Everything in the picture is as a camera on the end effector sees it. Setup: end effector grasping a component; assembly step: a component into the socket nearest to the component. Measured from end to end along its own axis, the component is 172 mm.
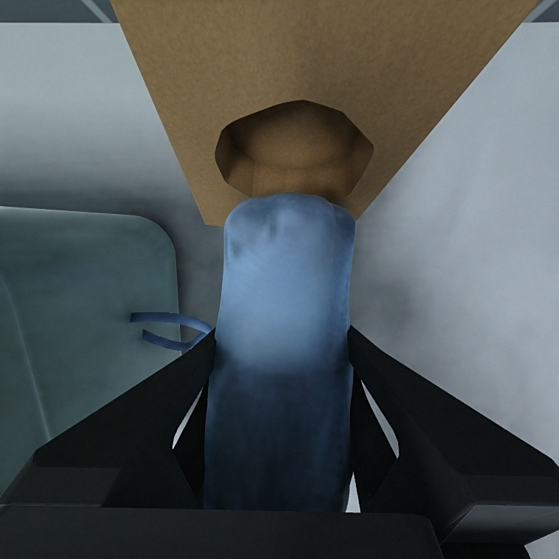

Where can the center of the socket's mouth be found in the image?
(292, 169)
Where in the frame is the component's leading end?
(289, 208)
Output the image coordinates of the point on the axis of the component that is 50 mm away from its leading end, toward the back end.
(284, 322)
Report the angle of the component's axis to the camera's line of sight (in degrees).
68°
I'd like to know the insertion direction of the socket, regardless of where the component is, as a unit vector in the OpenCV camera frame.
[0.06, -0.96, 0.26]
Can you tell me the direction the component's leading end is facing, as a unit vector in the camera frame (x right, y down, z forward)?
[0.04, -1.00, 0.08]
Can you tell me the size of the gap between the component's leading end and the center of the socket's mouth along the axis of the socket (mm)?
6.1 mm
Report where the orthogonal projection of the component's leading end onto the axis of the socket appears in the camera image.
(291, 183)
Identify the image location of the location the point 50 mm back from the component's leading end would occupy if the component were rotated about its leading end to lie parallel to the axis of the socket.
(283, 322)
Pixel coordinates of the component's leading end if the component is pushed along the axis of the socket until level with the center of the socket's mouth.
(290, 196)
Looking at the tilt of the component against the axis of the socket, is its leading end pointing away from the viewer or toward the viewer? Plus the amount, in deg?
Toward, 10°
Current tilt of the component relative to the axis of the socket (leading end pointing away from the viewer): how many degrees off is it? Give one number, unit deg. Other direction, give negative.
-10
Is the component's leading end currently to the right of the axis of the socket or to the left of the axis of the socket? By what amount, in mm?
Left, 0.1 mm
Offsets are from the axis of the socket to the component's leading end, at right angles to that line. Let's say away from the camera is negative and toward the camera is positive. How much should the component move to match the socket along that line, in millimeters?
+17.2 mm
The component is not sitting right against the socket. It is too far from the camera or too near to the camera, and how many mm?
Too far from the camera, by 17.2 mm.
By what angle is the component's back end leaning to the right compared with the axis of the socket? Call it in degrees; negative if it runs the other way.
1
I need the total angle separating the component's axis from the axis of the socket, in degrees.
10°
